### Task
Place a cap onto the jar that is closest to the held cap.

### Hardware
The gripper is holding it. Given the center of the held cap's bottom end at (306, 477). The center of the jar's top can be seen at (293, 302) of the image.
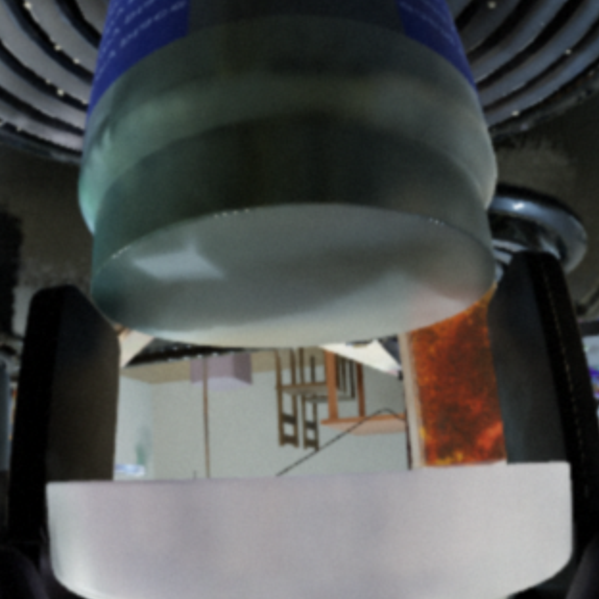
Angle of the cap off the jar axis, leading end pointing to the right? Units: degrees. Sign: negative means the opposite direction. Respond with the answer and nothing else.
1
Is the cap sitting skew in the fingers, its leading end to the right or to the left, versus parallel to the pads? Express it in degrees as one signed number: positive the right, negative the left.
1
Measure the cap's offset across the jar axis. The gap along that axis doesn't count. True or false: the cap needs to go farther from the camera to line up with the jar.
True
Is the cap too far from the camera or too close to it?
Too close to the camera, by 4 mm.
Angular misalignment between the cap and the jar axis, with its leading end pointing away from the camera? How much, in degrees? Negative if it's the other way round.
1
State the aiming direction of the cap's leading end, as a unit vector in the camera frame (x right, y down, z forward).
[-0.02, -0.99, 0.13]
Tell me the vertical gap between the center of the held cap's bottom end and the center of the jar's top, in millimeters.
25 mm
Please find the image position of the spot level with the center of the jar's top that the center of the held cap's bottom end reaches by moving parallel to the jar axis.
(296, 292)
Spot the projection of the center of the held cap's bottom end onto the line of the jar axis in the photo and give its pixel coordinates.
(301, 476)
